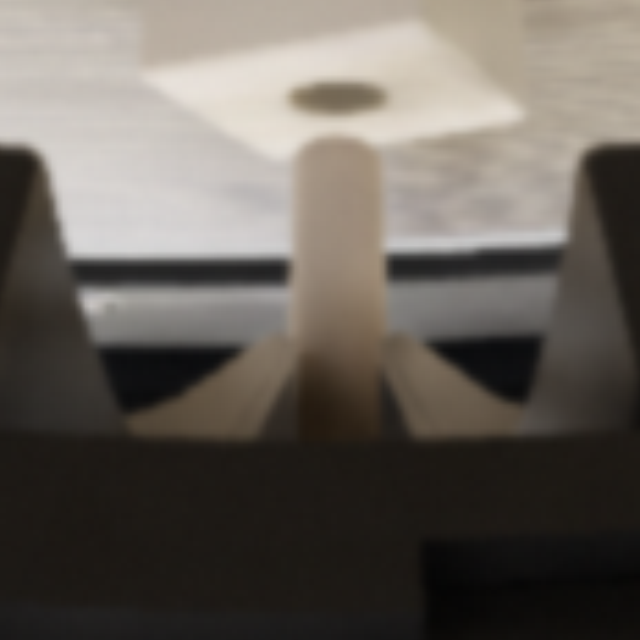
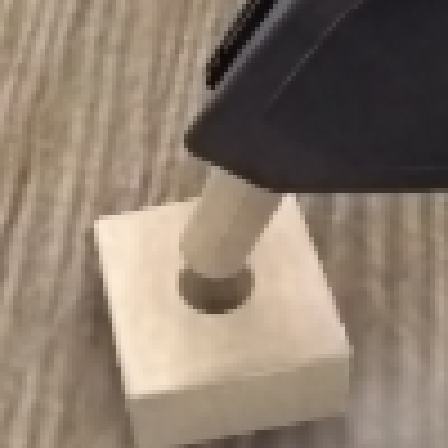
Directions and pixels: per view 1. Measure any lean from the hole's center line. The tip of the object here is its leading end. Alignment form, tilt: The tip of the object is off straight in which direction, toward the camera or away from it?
The tip is off straight by 20° away from the camera.
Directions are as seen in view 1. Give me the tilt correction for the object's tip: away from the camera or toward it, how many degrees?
Toward the camera, 20°
